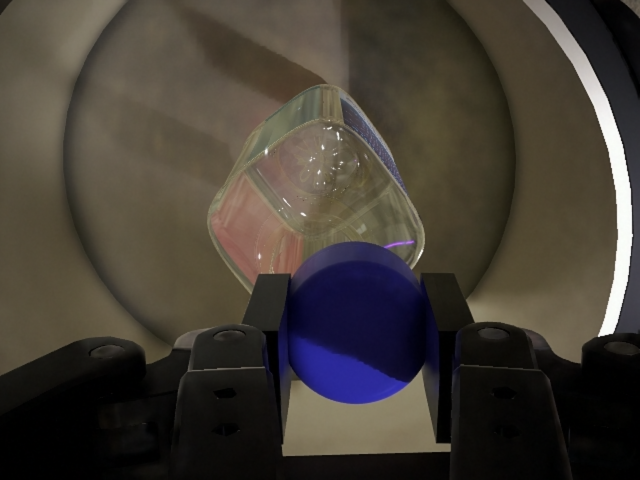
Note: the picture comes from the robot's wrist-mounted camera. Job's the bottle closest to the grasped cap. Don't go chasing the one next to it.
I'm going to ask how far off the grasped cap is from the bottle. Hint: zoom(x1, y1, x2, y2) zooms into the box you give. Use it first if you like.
zoom(190, 120, 540, 470)
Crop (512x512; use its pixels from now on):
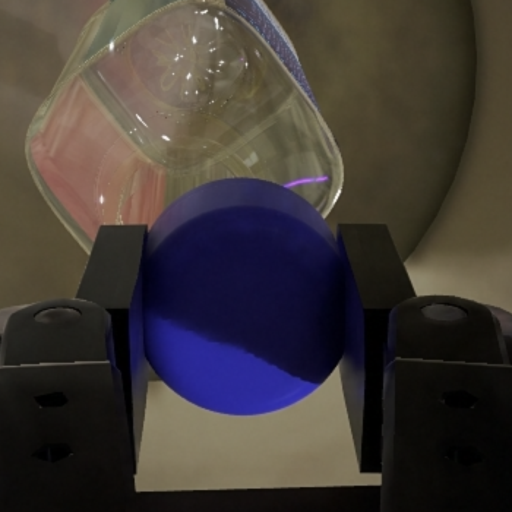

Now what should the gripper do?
Swing the grasped cap's tail end 4.9° further from the camera, pivoting on its leading end. Move the grasped cap 9.4 mm to the left and 6.9 mm further from the camera. Then push it straight on.
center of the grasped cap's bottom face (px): [239, 276]
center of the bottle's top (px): [182, 239]
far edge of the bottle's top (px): [184, 302]
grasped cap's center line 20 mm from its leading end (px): [245, 322]
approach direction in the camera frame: [0.00, -0.30, 0.95]
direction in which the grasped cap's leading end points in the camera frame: [0.01, -0.22, 0.97]
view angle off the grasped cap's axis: 18.2°
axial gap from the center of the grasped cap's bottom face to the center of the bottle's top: 34.5 mm
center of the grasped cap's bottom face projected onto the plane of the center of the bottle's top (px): [232, 202]
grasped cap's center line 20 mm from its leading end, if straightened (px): [245, 333]
